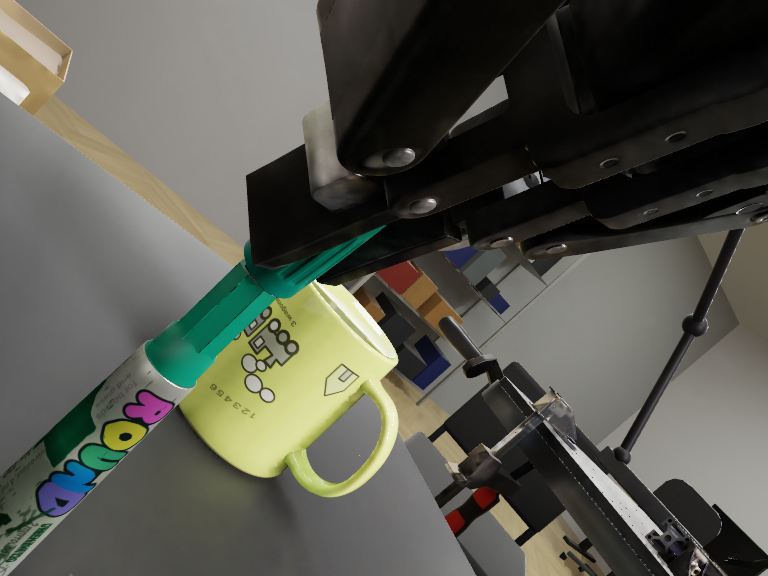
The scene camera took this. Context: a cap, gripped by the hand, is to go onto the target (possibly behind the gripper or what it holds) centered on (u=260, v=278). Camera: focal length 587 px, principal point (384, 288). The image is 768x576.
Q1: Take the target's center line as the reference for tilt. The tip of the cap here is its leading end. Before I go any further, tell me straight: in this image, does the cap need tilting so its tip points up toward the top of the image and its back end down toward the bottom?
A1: No

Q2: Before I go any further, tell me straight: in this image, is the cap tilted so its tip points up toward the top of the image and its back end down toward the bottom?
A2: Yes

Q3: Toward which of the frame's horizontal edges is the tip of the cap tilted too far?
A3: Toward the top edge

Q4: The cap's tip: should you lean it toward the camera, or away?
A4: toward

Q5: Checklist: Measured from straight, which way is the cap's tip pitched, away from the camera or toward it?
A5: The tip is pitched 21° away from the camera.

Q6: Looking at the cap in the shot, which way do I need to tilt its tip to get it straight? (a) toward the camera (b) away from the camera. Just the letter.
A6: a
